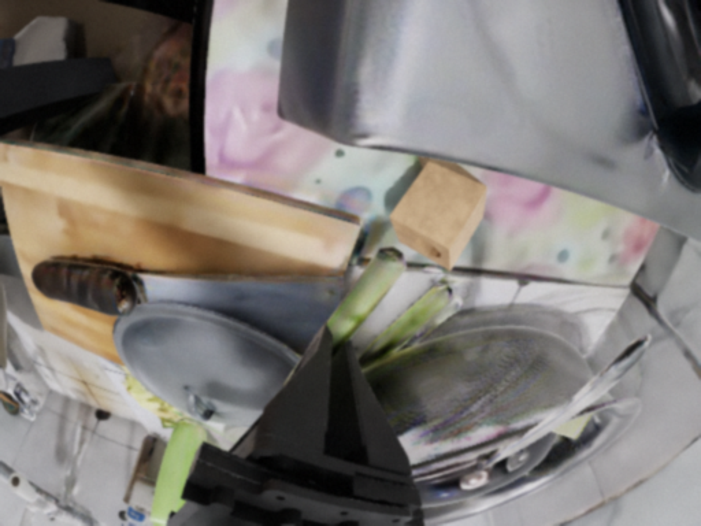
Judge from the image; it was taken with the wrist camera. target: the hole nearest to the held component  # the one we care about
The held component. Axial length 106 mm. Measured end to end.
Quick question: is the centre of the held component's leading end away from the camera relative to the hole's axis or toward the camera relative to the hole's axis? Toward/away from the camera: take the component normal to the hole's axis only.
toward
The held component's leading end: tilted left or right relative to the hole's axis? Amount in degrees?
right, 1 degree
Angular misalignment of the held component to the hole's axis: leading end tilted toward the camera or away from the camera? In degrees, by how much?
toward, 15 degrees
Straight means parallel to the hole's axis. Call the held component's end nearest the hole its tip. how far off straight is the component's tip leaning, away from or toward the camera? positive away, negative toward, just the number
-15°
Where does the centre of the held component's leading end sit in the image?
(398, 250)
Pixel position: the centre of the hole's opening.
(427, 247)
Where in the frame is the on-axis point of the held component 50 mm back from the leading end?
(338, 332)
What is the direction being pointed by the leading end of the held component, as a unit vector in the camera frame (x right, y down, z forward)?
[0.57, -0.81, -0.14]
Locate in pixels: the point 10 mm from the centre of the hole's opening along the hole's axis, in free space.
(416, 263)
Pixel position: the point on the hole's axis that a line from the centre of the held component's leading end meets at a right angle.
(414, 266)
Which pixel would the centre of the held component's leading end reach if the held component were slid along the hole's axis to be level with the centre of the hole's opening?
(412, 230)
